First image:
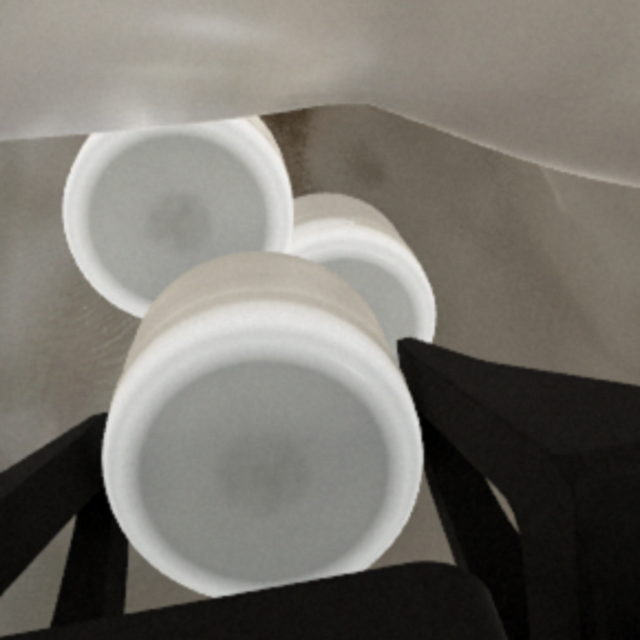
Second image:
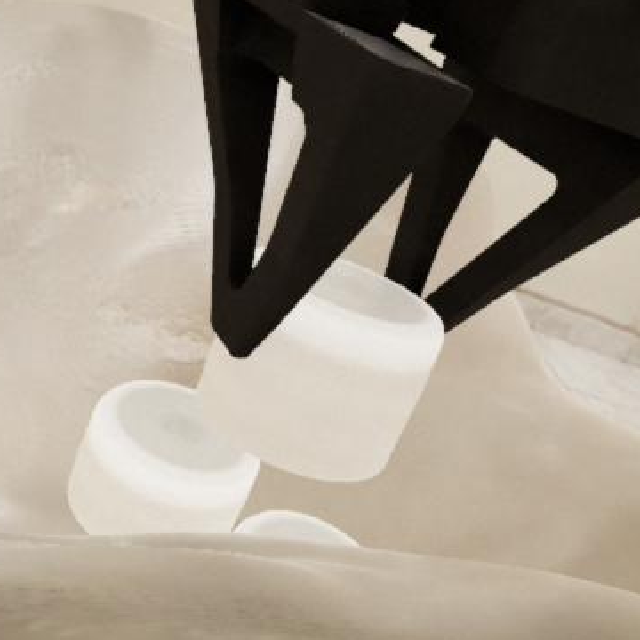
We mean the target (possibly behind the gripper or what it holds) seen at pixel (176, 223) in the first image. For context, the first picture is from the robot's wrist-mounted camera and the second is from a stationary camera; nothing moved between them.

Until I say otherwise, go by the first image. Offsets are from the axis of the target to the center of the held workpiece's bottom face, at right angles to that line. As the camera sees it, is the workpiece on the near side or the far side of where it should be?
the far side
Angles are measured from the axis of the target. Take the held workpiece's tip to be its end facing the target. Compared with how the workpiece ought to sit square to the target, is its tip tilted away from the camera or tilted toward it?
Away from the camera
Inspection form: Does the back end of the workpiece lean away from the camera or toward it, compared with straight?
The back end leans 4° toward the camera.
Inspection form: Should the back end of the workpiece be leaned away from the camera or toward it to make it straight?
The back end should be leaned 4° away from the camera.
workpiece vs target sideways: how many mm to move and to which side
19 mm, left
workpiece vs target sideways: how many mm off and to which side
19 mm, right
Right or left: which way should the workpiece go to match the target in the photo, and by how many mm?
Left, 19 mm
